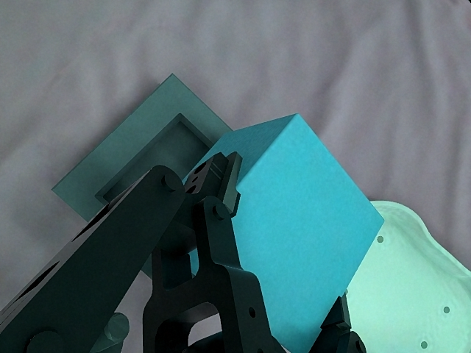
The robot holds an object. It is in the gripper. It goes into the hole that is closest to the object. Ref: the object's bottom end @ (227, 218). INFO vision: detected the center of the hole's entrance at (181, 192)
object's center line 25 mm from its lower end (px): (247, 223)
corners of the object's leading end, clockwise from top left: (224, 131), (296, 209), (229, 303), (138, 228)
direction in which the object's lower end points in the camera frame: [-0.45, 0.00, 0.89]
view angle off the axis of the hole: 2°
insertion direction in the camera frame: [-0.16, 0.08, 0.98]
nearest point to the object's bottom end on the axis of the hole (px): (180, 191)
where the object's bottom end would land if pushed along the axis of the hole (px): (223, 217)
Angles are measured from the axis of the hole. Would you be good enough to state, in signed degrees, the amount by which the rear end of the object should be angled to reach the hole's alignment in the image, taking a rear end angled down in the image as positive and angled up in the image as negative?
-4°
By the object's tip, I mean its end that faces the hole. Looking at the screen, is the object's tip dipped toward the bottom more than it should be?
No
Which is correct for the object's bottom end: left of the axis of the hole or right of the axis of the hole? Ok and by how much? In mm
26.6 mm right
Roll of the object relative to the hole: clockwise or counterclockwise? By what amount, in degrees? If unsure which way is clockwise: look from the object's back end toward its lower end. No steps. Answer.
2° counterclockwise
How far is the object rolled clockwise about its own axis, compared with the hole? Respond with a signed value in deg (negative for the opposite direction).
-2
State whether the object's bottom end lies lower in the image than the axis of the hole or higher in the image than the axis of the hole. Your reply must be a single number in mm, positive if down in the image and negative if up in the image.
15.3
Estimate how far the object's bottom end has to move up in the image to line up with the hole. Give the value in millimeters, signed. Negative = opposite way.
15.3
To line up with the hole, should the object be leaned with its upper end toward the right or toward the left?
Its upper end should be leaned toward the left.
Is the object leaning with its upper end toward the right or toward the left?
Its upper end is leaning toward the right.
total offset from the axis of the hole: 30.7 mm
